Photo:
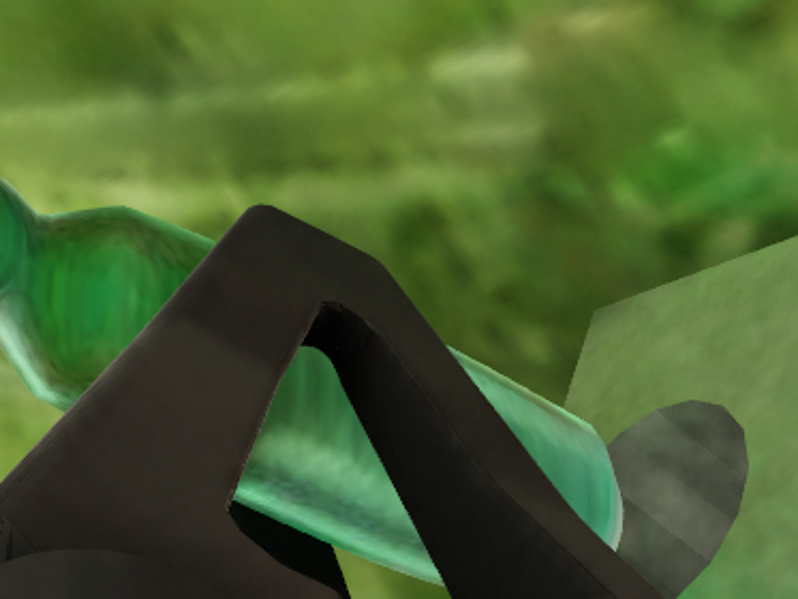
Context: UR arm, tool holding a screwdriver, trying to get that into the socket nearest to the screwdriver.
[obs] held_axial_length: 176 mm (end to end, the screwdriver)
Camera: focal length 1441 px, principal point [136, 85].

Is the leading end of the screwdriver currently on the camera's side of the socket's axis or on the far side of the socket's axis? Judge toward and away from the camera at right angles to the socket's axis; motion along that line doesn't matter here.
Camera's side

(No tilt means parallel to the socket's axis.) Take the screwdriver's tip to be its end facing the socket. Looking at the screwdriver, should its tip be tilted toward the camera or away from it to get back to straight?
toward

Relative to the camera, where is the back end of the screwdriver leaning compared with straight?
Toward the camera
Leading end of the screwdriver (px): [589, 536]
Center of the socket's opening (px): [644, 509]
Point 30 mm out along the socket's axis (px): [409, 328]
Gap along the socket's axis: 5 mm
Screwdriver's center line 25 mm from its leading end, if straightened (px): [387, 383]
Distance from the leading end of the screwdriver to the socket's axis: 6 mm
